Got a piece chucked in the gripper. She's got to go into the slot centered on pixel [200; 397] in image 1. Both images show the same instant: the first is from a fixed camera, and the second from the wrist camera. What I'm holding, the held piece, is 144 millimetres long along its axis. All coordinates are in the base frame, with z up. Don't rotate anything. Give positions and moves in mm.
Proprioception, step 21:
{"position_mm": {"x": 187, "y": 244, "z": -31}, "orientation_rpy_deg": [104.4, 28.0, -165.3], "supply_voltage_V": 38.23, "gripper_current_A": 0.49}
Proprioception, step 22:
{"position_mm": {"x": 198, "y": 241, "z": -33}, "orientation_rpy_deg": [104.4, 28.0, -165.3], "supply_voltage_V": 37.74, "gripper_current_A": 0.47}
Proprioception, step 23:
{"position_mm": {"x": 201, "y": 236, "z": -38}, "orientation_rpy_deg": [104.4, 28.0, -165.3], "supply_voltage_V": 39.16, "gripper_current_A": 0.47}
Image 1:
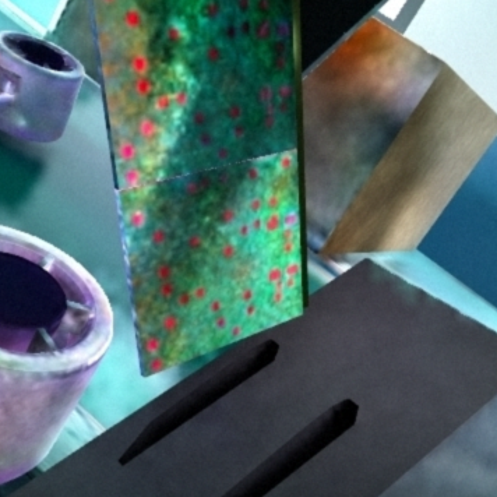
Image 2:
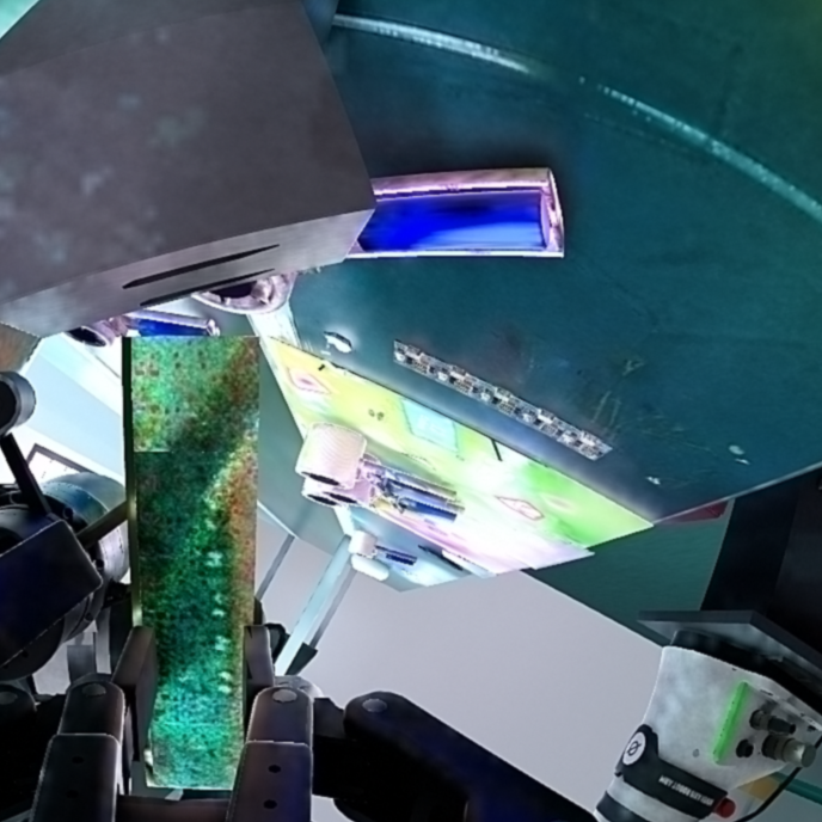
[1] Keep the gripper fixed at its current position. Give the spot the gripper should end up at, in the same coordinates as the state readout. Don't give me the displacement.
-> {"x": 201, "y": 236, "z": -38}
